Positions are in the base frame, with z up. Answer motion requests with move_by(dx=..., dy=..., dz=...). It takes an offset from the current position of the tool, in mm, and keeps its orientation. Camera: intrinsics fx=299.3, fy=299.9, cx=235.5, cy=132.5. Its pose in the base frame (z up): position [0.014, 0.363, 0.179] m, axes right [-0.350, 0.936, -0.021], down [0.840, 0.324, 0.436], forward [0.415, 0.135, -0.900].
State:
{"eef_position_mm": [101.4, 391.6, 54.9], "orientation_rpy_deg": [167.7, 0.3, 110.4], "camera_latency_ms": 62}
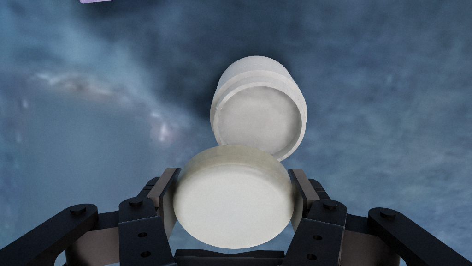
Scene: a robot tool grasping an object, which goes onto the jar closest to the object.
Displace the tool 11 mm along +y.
move_by(dx=0.0, dy=11.0, dz=0.0)
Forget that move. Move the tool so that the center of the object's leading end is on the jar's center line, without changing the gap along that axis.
move_by(dx=-30.9, dy=1.1, dz=0.0)
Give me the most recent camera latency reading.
62 ms
